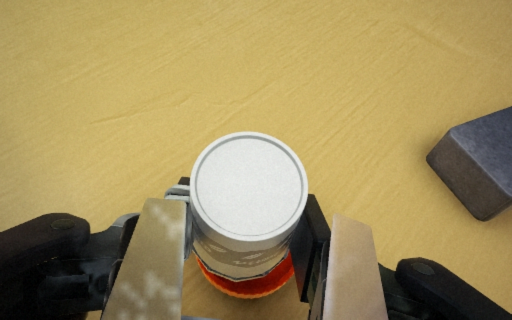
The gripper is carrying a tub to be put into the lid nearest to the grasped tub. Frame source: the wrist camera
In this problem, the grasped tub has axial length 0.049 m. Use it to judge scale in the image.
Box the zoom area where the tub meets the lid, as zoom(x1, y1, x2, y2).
zoom(40, 70, 290, 320)
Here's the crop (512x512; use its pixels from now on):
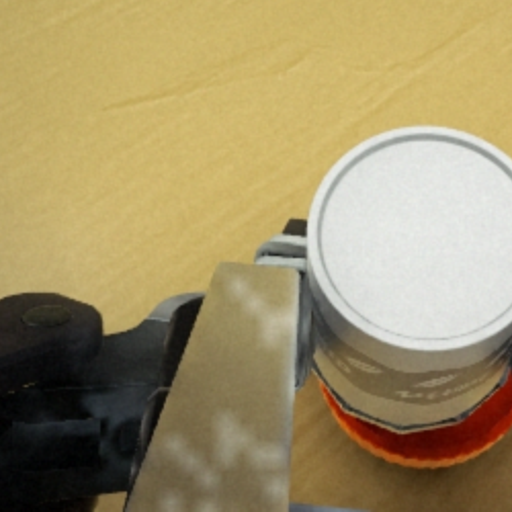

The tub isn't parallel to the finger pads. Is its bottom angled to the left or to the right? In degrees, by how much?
Right, 1 degree

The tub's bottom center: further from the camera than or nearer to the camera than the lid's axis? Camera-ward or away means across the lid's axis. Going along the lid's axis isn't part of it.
Nearer

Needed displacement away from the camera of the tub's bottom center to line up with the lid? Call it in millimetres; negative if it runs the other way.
2.2
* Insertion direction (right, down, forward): [-0.10, 0.57, 0.82]

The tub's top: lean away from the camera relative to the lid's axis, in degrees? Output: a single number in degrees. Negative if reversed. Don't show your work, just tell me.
-8
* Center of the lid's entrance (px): [428, 343]
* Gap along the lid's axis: 15.4 mm
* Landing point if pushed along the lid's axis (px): [407, 349]
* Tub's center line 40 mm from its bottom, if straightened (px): [428, 220]
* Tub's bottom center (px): [412, 321]
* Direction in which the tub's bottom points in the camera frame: [-0.09, 0.45, 0.89]
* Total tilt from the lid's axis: 8 degrees
